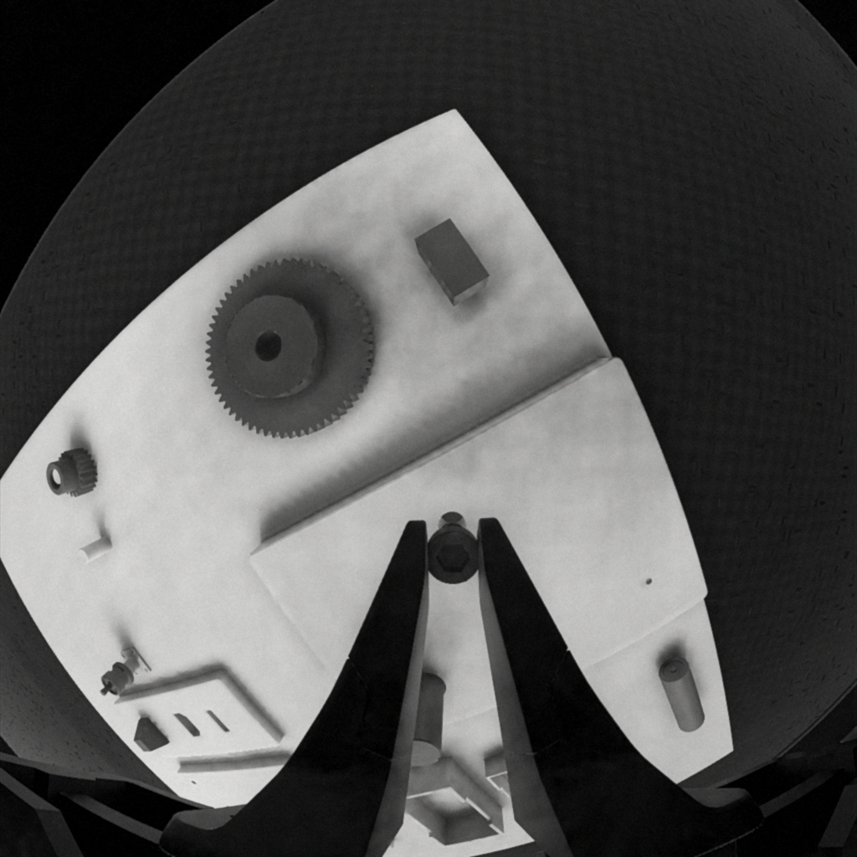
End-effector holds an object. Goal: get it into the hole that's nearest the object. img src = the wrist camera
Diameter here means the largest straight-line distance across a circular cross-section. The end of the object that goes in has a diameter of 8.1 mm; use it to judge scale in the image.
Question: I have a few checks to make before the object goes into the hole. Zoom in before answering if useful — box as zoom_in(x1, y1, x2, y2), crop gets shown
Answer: zoom_in(390, 480, 540, 630)
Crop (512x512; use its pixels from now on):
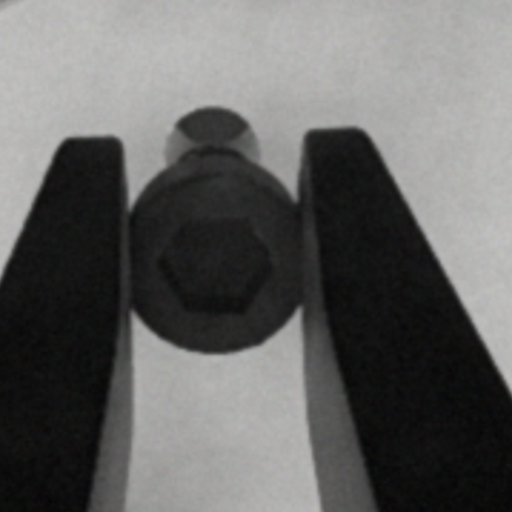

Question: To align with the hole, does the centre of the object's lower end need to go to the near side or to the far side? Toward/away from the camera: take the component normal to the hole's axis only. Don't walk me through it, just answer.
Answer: Far side

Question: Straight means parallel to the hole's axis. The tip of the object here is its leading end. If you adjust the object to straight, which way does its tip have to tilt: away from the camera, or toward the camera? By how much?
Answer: Toward the camera, 12 degrees

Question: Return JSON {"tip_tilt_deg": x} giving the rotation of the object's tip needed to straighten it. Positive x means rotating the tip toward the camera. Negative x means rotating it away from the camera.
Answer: {"tip_tilt_deg": 12}

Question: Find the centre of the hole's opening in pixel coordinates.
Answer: (212, 151)

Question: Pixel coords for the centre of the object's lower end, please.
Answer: (212, 190)

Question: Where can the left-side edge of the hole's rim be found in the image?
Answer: (165, 151)

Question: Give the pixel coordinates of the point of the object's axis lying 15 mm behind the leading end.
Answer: (213, 225)

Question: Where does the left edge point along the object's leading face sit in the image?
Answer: (163, 190)

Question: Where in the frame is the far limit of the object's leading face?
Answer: (212, 238)

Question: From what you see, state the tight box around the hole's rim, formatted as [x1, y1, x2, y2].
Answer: [165, 108, 258, 193]

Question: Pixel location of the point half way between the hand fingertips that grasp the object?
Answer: (194, 169)

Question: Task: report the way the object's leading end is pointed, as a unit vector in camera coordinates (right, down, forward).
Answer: [0.05, 0.08, 1.00]

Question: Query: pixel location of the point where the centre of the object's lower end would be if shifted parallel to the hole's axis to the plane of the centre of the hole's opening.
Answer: (212, 129)

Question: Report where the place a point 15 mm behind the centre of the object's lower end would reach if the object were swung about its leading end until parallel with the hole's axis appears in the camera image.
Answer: (211, 264)
